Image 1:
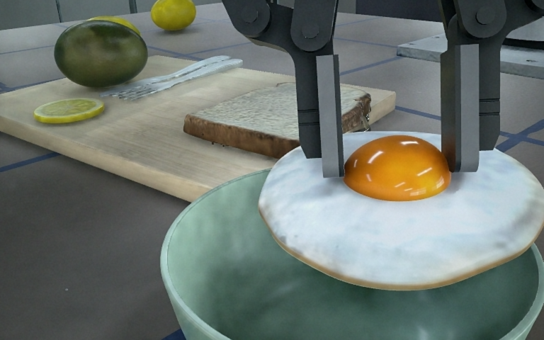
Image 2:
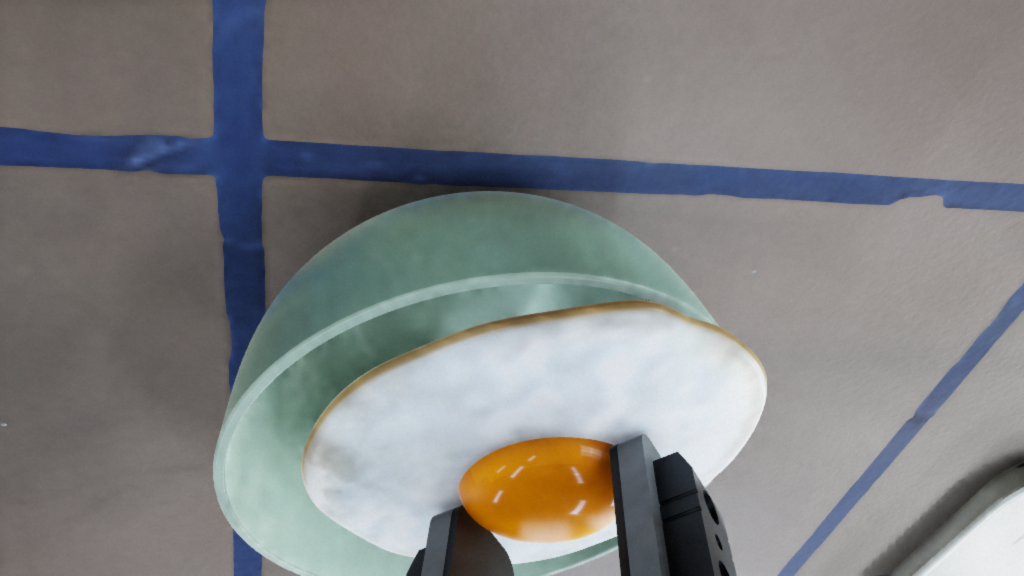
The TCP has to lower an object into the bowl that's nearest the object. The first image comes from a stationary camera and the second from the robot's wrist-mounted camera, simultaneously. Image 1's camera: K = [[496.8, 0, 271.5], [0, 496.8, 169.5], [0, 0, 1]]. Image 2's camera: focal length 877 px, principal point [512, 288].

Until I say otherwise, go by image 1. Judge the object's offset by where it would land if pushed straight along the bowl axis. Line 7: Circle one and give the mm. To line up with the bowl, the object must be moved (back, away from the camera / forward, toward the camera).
Forward, toward the camera, 13.1 mm
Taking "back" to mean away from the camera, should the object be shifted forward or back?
forward
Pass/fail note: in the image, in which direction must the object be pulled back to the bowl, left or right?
Left
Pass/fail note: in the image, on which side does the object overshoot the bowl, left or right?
Right
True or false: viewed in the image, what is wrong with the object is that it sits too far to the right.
True
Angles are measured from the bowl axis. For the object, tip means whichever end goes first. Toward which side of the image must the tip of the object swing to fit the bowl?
Left
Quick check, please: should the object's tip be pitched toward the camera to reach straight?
Yes
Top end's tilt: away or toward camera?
toward
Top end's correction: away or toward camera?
away
